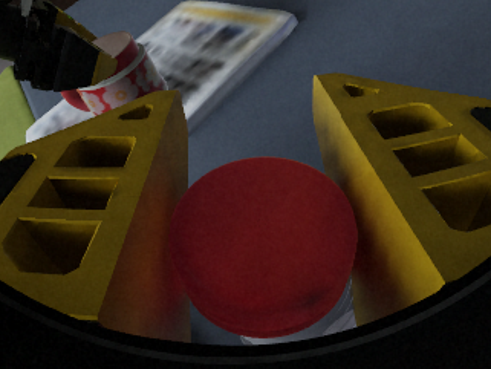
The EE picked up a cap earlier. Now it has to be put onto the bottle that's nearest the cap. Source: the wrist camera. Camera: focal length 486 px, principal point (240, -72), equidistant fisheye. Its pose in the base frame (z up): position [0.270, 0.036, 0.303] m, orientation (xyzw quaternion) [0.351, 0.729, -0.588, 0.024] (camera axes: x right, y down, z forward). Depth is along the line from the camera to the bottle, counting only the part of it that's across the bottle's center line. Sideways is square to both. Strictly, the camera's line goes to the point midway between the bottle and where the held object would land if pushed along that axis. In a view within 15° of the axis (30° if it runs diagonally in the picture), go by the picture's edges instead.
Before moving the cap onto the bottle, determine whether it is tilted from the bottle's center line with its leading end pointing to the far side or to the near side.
far side

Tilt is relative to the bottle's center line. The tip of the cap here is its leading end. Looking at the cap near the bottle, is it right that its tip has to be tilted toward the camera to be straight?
Yes

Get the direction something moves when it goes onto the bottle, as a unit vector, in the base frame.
[0.00, 0.00, -1.00]

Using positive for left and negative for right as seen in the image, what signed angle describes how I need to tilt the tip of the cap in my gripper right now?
-14.5°

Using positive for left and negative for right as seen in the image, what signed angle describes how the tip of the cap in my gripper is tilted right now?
14.5°

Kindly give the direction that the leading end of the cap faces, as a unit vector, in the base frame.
[0.26, -0.30, -0.92]

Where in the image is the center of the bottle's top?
(280, 278)

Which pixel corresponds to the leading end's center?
(265, 263)

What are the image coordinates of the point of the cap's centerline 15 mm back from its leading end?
(262, 228)

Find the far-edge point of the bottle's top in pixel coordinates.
(243, 241)

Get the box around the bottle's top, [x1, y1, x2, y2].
[217, 220, 350, 341]

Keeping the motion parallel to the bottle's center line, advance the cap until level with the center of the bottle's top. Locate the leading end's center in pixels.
(280, 278)

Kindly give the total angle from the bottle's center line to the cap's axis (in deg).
23.2°
